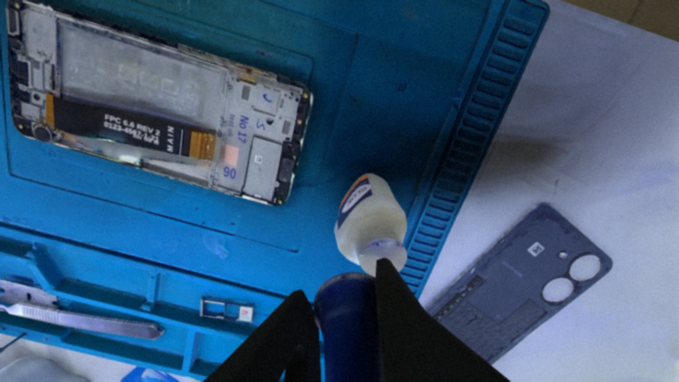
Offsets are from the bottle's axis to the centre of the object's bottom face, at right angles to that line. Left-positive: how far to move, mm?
-12.1 mm
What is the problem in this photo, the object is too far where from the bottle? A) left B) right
A
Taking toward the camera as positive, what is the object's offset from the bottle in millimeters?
-0.8 mm
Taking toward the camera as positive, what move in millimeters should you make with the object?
0.8 mm
